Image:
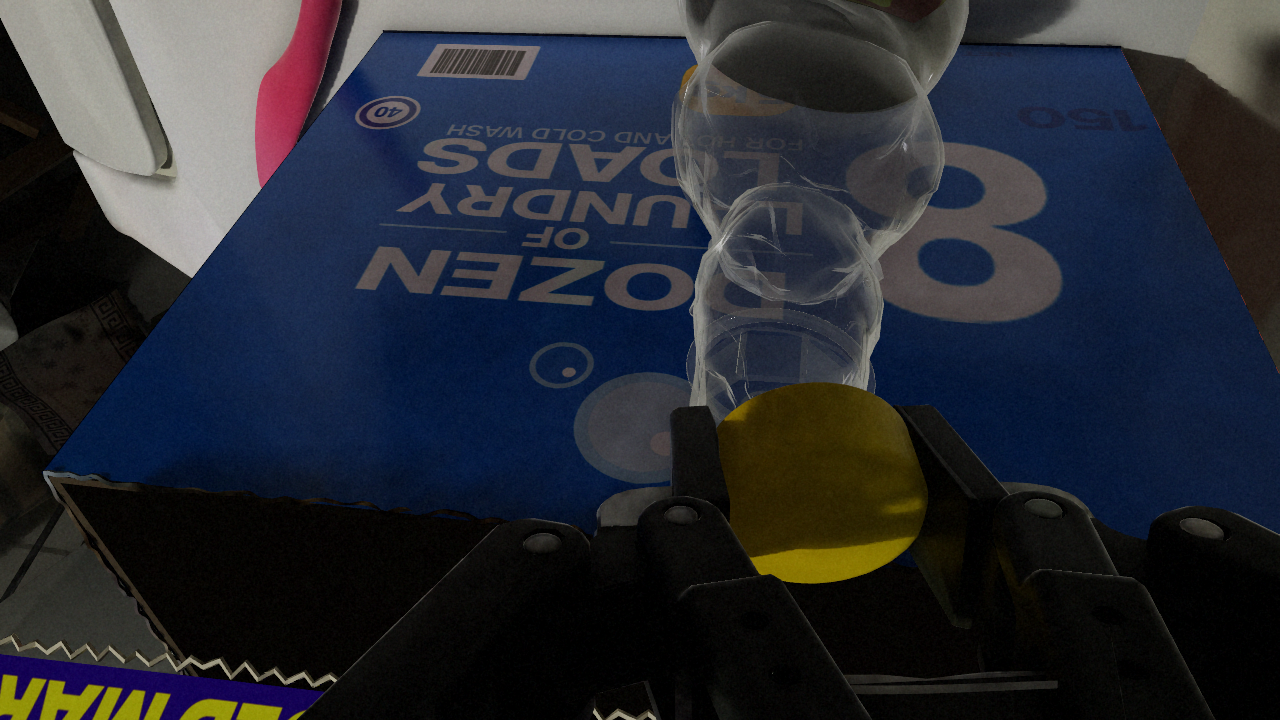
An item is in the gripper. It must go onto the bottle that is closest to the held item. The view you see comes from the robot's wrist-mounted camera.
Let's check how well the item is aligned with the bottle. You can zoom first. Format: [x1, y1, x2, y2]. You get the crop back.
[630, 200, 1020, 590]
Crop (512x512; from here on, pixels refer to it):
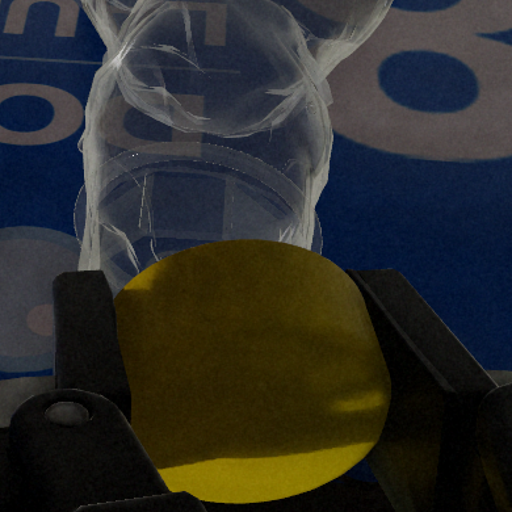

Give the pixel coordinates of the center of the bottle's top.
(182, 305)

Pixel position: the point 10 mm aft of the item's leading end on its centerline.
(245, 392)

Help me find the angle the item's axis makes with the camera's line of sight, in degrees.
47

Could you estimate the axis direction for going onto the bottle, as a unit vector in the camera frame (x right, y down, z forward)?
[0.16, -0.69, 0.71]

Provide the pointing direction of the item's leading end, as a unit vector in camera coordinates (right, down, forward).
[-0.03, -0.65, 0.76]

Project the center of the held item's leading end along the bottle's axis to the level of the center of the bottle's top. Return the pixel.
(233, 304)

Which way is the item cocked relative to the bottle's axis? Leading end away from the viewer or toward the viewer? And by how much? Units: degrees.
3 degrees away

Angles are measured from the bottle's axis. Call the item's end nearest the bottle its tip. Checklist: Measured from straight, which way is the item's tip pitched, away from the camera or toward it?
The tip is pitched 3° away from the camera.

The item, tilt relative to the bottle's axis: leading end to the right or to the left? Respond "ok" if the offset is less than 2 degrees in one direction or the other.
left

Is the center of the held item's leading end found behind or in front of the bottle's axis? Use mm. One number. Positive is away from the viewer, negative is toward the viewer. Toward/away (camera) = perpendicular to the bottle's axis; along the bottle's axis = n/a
-1.0
